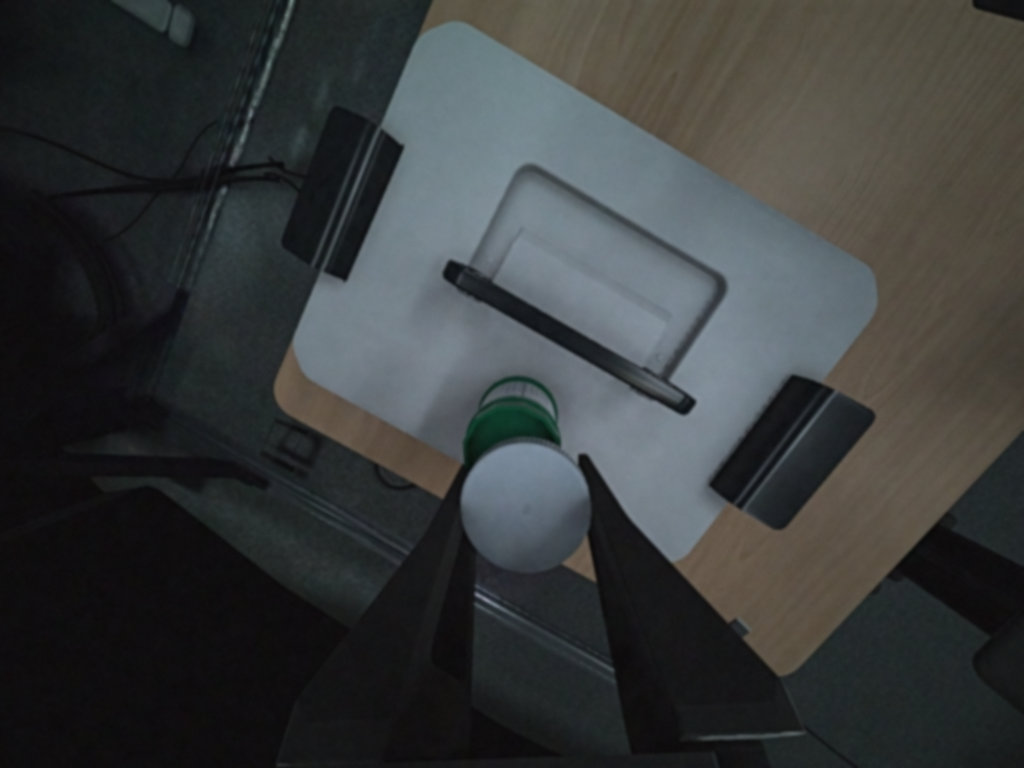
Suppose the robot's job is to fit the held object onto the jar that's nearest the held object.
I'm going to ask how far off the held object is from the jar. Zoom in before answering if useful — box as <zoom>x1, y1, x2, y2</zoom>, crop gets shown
<zoom>340, 350, 590, 600</zoom>
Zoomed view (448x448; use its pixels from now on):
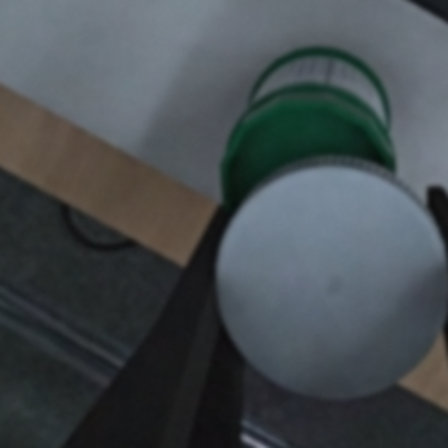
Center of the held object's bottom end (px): (333, 265)
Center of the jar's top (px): (307, 185)
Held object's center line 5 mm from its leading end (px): (332, 275)
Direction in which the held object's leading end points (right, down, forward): [0.08, -0.01, 1.00]
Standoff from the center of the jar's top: 8 mm
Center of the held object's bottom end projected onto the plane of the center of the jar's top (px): (334, 243)
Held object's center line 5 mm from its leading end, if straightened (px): (332, 279)
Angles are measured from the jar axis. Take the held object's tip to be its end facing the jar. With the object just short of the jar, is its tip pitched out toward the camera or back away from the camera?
Back away from the camera
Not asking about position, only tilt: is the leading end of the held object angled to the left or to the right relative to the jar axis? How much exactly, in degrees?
Right, 2°
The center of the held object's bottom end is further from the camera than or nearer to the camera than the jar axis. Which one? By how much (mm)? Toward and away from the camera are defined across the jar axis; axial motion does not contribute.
Further, 12 mm
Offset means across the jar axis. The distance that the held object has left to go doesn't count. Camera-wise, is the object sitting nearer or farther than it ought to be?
farther
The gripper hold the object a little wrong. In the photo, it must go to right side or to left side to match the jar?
Left side
